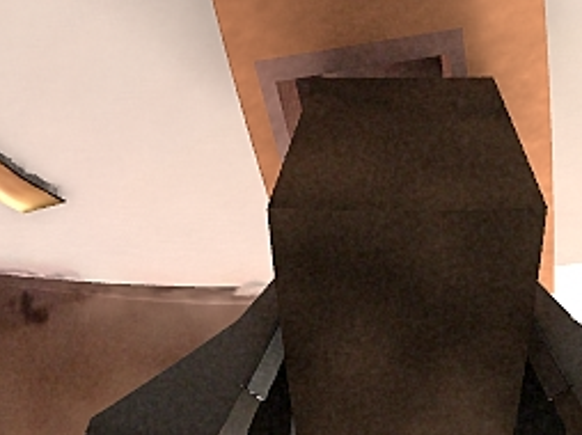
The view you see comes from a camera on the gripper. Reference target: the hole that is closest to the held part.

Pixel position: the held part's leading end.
(403, 201)
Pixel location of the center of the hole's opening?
(383, 181)
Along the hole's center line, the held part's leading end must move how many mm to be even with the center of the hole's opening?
10 mm
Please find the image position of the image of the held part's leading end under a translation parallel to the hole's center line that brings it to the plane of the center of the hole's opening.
(401, 182)
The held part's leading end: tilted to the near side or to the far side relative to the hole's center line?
far side
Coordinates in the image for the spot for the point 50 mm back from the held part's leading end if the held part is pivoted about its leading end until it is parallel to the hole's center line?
(419, 323)
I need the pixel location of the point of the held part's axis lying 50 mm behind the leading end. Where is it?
(405, 307)
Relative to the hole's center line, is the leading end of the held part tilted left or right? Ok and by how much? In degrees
right, 3 degrees
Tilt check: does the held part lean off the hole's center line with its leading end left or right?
right
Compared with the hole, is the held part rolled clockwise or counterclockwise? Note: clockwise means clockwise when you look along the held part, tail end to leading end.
clockwise
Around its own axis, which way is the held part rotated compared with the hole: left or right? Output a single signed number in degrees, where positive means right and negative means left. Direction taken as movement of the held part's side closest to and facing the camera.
9
